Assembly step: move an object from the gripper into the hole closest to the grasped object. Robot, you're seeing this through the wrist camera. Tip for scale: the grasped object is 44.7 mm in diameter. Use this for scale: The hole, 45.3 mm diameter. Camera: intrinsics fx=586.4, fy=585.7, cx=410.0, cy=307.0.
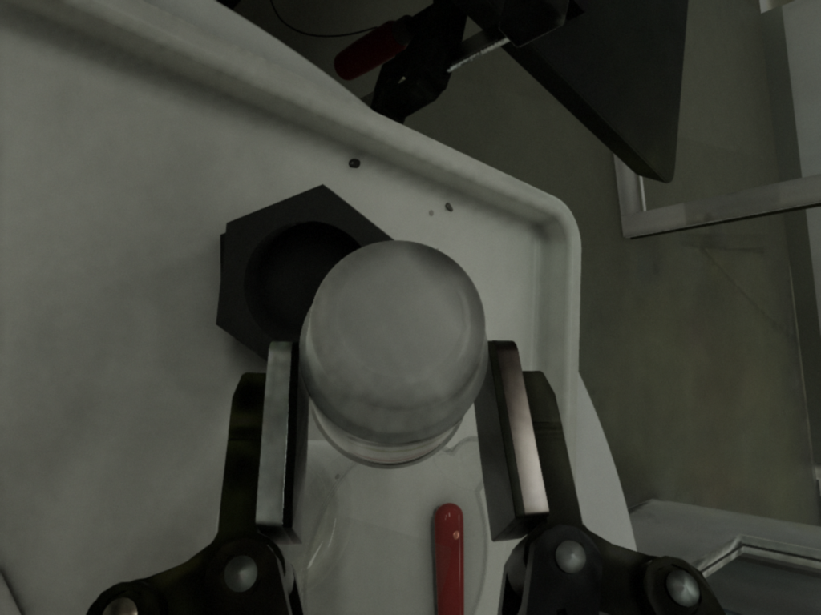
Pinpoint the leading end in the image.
(388, 387)

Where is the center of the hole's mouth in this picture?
(309, 286)

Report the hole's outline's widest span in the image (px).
132 px

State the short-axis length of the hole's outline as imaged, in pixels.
128 px

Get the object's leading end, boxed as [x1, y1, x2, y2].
[308, 311, 467, 469]

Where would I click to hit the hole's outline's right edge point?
(375, 286)

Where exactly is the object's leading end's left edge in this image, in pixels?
(308, 387)

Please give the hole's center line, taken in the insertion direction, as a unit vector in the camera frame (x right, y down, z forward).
[-0.04, -0.14, 0.99]

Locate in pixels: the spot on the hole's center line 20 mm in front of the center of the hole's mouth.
(301, 293)

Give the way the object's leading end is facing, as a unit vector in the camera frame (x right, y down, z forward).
[-0.06, 0.30, 0.95]

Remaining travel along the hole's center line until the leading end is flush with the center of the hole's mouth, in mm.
Hard to tell from nearly end-on: roughly 36 to 57 mm. A look from the side would help.

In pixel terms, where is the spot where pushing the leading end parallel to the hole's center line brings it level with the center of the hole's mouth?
(387, 353)

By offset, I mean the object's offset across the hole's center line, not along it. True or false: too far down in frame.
True

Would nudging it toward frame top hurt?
No

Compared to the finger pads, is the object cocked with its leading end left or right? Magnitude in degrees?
right, 1°

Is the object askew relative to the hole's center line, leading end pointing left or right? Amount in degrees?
left, 1°

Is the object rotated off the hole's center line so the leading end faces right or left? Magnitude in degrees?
left, 1°

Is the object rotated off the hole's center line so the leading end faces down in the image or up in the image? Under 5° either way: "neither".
down

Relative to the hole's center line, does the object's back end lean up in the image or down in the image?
up
